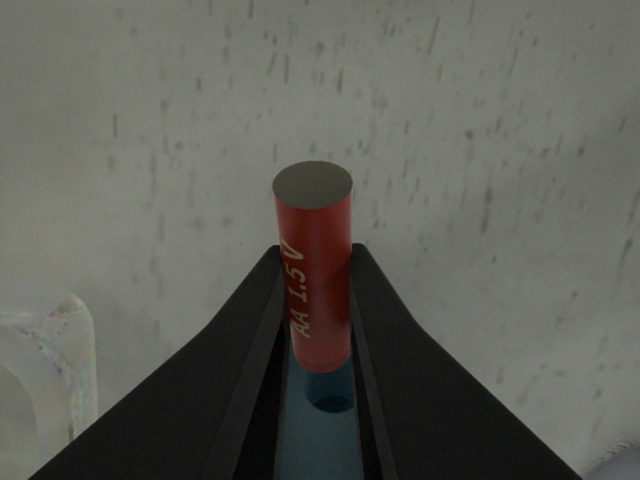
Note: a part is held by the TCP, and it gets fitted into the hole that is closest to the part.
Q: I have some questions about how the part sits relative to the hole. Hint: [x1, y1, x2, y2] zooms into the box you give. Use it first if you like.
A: [170, 170, 480, 480]
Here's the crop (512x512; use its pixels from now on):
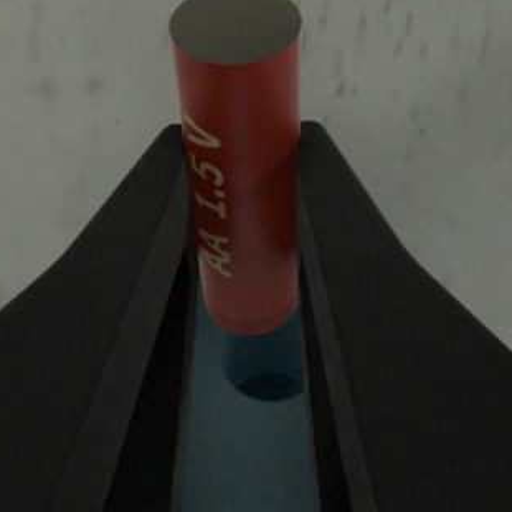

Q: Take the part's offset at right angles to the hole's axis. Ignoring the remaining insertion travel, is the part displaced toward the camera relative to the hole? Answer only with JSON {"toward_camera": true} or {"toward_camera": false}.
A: {"toward_camera": true}

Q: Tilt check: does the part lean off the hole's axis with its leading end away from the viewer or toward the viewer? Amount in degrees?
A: 1° toward
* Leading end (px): [251, 298]
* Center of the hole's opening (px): [271, 351]
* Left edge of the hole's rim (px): [218, 353]
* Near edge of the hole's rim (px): [273, 401]
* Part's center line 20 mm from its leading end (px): [246, 208]
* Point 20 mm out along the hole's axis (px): [269, 284]
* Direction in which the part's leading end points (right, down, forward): [0.04, 0.73, 0.69]
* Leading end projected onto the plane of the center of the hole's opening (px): [255, 375]
